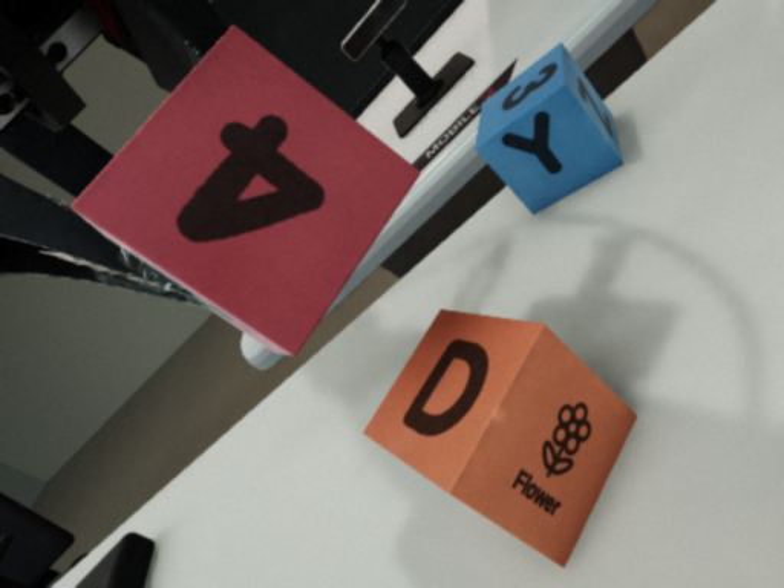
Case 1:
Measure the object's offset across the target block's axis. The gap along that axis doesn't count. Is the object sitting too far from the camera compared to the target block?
Yes

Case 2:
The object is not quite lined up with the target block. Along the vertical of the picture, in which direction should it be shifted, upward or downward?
Downward

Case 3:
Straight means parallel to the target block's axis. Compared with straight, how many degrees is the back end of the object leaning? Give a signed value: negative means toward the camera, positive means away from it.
+14°
